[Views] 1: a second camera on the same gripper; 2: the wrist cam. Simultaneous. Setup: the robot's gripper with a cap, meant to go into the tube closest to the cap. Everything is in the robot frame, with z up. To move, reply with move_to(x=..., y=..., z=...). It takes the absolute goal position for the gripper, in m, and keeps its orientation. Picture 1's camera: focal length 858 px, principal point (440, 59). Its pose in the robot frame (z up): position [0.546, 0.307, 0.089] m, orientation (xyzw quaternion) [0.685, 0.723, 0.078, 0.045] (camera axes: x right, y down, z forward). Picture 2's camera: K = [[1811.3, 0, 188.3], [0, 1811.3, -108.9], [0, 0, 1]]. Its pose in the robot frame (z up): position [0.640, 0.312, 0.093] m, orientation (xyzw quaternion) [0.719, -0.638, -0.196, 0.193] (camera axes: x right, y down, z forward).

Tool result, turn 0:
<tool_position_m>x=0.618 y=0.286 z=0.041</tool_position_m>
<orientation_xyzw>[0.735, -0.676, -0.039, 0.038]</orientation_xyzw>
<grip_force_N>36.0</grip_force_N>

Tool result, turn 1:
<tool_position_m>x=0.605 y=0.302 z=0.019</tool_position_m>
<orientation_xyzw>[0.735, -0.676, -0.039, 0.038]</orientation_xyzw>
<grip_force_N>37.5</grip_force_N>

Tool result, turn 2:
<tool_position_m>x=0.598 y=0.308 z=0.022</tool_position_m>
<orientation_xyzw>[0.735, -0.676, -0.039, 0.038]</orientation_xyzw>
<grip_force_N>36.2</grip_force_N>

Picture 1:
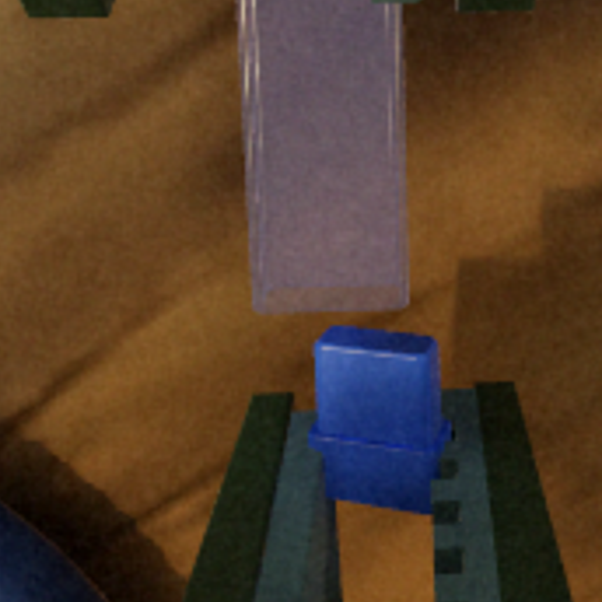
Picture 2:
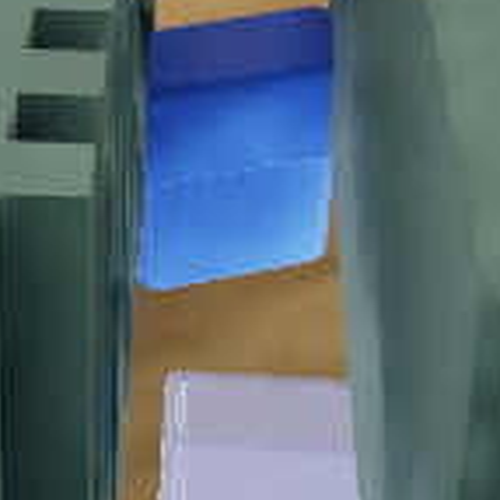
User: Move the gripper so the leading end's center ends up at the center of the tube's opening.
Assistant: move_to(x=0.592, y=0.305, z=0.027)
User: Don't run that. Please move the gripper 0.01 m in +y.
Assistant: move_to(x=0.598, y=0.318, z=0.022)
